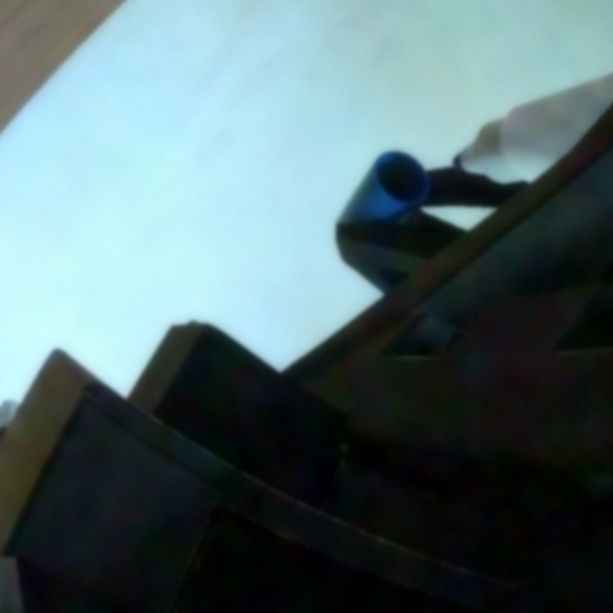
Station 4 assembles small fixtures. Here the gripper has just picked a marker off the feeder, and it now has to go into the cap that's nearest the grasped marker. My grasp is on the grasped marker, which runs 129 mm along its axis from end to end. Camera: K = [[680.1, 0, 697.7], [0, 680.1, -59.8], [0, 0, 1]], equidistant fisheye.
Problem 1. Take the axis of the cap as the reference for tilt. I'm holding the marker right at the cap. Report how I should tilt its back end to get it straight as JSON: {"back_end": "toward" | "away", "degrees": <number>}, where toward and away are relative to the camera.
{"back_end": "away", "degrees": 10.6}
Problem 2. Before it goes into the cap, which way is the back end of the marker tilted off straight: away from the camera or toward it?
The back end is tilted 10.6° toward the camera.
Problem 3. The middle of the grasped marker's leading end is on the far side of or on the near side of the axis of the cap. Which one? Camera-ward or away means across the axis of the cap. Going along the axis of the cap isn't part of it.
near side
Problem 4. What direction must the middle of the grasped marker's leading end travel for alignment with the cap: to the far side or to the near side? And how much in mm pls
3.9 mm to the far side
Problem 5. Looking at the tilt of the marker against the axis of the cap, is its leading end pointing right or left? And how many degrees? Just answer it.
17.2° left
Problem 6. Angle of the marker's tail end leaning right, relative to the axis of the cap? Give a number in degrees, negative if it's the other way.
17.2
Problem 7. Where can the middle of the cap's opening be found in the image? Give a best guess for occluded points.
[401, 177]
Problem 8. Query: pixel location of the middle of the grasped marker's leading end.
[455, 162]
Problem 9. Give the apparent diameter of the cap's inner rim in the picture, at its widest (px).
55
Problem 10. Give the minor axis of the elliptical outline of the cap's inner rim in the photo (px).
43
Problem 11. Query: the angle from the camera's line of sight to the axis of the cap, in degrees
34.9
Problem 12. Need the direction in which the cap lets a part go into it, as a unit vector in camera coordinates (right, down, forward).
[-0.63, 0.66, 0.40]
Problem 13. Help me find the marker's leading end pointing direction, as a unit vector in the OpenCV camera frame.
[-0.78, 0.36, 0.51]
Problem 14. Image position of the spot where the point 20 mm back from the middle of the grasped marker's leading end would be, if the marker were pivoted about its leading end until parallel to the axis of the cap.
[496, 116]
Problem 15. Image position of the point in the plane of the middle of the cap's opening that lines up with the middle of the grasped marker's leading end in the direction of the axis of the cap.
[416, 206]
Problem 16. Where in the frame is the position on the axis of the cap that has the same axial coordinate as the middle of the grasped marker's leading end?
[438, 130]
